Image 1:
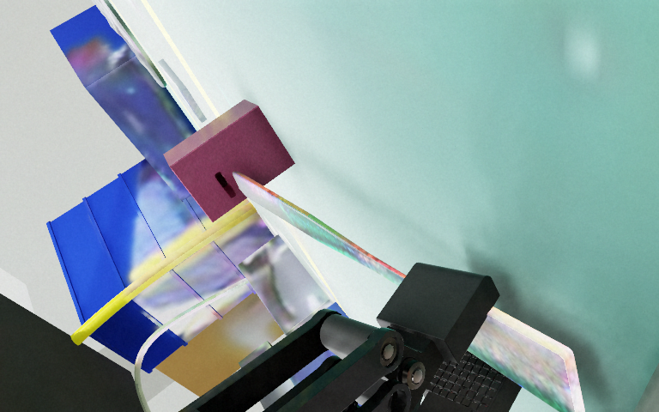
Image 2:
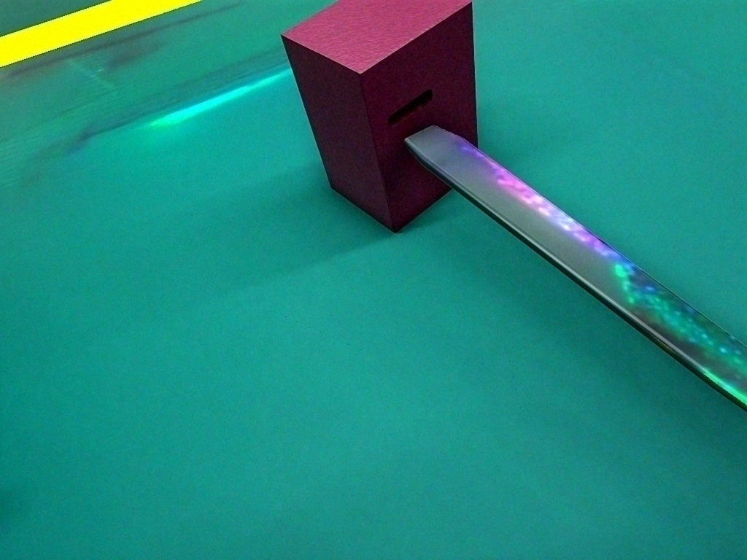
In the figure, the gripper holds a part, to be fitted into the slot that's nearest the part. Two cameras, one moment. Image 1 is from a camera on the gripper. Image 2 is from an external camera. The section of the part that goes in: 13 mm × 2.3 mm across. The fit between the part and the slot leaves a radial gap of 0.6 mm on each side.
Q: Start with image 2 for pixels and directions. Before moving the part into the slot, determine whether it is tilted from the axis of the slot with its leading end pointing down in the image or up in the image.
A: Up
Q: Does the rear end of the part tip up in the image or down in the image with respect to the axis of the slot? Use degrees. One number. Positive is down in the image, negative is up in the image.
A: 7
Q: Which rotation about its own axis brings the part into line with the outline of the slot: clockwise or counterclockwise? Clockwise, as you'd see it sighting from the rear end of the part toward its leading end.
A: Counterclockwise
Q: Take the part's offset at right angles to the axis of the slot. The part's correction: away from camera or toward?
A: Toward the camera.
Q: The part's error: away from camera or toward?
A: Away from the camera.
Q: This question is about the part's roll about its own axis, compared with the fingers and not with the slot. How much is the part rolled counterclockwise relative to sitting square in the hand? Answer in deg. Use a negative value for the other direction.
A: -11
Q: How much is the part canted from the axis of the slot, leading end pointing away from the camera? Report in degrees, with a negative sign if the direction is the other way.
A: -3
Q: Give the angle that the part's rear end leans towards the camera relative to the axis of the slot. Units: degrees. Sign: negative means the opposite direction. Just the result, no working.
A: -3
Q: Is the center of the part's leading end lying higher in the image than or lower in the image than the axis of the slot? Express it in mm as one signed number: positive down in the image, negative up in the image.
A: 4.2
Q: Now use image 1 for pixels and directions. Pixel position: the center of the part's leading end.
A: (237, 180)
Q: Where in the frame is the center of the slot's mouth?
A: (225, 185)
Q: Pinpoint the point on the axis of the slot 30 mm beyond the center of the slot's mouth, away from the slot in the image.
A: (239, 202)
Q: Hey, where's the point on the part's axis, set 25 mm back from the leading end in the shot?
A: (257, 192)
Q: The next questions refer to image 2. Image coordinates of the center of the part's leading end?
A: (419, 134)
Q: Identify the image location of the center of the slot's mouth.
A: (410, 108)
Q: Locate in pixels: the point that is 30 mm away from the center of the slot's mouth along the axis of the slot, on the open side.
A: (512, 160)
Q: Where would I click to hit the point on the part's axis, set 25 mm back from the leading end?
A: (496, 192)
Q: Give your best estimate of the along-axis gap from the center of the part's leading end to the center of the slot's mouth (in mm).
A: 2.8 mm
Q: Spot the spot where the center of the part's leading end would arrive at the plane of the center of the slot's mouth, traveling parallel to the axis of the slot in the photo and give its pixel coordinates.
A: (411, 130)
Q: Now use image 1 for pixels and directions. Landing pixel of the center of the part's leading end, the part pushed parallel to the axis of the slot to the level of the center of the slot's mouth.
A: (236, 179)
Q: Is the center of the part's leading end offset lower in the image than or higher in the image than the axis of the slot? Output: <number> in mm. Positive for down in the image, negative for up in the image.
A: -2.3
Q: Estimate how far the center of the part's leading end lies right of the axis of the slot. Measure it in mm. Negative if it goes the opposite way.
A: 5.1
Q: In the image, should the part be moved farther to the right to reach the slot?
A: No
